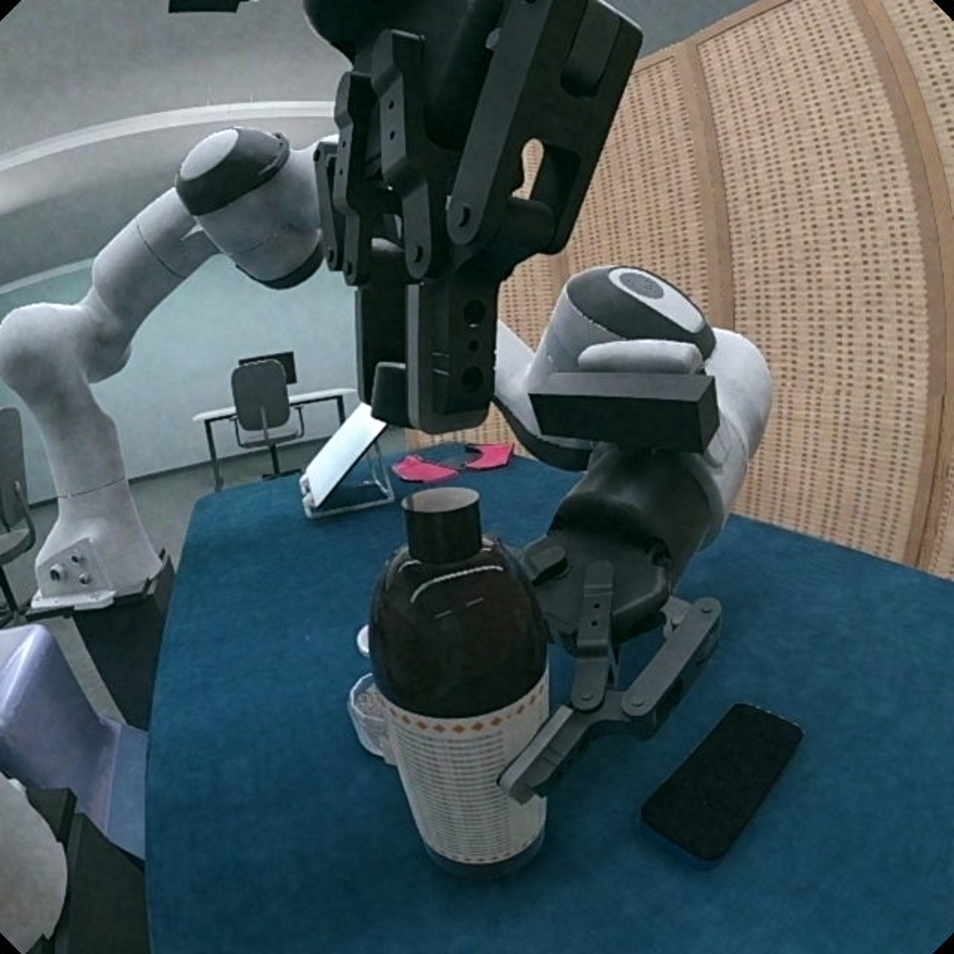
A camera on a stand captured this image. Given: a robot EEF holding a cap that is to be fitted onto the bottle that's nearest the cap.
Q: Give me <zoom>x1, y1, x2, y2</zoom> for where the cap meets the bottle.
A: <zoom>310, 390, 500, 580</zoom>
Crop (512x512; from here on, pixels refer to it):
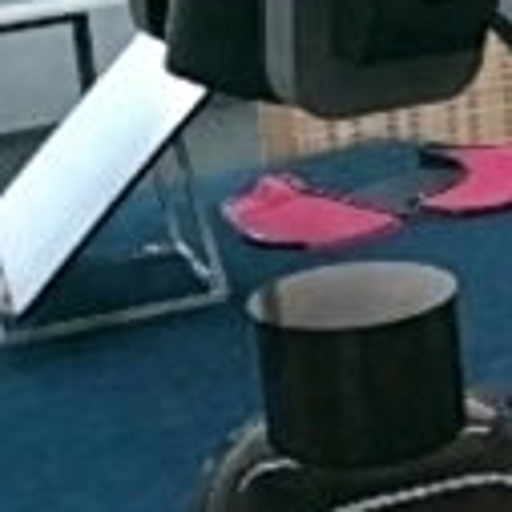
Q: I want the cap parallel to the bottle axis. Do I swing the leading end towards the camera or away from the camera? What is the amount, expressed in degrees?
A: towards, 2°
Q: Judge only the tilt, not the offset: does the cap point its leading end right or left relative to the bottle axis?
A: left
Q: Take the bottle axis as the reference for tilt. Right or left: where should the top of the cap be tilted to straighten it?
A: left
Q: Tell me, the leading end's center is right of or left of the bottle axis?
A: left
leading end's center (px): (288, 82)
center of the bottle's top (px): (351, 291)
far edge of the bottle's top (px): (346, 262)
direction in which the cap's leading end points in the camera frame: [-0.17, 0.95, 0.27]
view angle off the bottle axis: 72°
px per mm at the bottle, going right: 8.7
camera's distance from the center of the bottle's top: 14.1 cm
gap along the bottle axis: 24.7 mm
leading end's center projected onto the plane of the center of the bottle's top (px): (314, 297)
